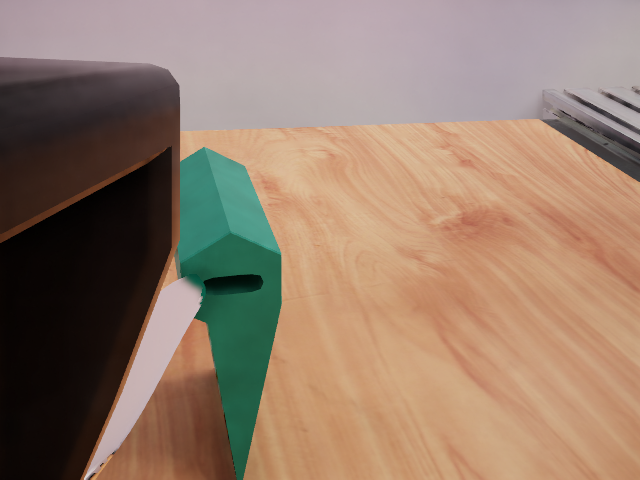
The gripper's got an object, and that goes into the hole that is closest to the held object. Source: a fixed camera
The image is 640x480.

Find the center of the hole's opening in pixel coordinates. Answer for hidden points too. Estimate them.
(232, 284)
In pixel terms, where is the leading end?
(193, 275)
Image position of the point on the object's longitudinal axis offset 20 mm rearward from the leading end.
(172, 307)
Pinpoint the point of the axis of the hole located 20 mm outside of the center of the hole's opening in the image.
(244, 327)
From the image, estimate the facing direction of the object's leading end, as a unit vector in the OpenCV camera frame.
[0.08, -0.29, 0.95]
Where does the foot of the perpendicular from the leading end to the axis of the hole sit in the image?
(233, 288)
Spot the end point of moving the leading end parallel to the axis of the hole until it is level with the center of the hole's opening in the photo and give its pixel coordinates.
(192, 272)
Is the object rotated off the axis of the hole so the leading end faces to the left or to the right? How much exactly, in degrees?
right, 15.4 degrees
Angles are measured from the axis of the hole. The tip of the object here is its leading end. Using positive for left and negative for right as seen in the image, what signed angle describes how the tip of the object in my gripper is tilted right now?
-15.4°
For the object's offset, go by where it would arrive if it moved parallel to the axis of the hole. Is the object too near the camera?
Yes
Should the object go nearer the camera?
No
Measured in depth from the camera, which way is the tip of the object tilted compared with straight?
Away from the camera
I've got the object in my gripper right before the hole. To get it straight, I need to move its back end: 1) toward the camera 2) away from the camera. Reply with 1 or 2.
2
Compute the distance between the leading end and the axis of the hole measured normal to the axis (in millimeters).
10.1 mm
